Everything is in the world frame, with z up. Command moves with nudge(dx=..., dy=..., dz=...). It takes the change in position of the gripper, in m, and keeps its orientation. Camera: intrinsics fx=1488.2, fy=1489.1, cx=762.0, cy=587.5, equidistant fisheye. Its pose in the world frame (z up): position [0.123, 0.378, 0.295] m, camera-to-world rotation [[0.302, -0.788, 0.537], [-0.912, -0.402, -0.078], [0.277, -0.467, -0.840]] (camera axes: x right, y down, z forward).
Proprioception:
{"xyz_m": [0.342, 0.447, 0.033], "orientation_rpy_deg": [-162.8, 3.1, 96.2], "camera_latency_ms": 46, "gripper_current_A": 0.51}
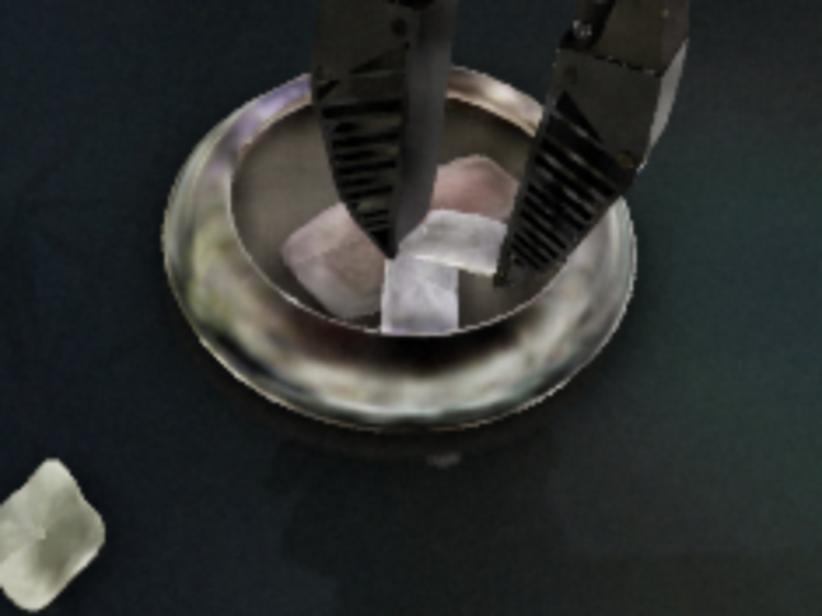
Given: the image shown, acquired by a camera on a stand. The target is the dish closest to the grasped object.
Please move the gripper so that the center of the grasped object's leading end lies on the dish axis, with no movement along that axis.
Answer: nudge(dx=0.019, dy=0.023, dz=0.000)
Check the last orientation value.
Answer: [-162.8, 3.1, 96.2]
